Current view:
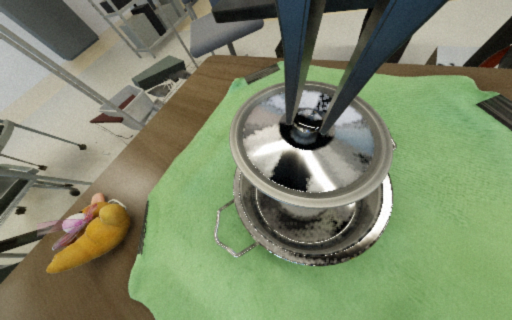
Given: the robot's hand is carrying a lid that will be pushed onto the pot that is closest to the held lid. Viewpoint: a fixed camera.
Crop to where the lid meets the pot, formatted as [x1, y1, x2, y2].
[200, 10, 500, 310]
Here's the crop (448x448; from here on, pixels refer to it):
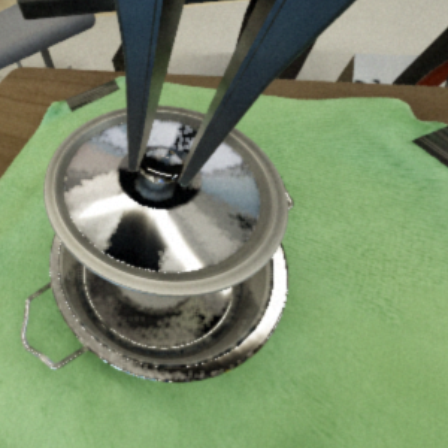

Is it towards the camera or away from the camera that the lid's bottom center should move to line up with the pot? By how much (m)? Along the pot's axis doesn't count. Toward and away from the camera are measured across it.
Towards, 0.0252 m

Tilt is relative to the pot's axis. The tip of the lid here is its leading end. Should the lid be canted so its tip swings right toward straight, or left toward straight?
Right

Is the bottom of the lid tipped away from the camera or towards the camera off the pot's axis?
Towards

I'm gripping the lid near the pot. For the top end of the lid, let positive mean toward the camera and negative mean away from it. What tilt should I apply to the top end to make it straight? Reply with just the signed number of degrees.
2

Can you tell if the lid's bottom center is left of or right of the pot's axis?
Right

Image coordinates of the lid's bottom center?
(156, 181)

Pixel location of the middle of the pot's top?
(151, 249)

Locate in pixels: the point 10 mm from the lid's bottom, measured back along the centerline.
(161, 165)

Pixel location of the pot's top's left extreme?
(50, 245)

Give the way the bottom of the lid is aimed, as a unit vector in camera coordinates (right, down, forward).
[0.07, 0.48, 0.88]

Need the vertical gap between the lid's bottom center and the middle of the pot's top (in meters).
0.0162 m

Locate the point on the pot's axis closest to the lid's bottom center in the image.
(151, 234)

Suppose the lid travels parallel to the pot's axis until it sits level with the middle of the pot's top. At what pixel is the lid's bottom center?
(155, 201)
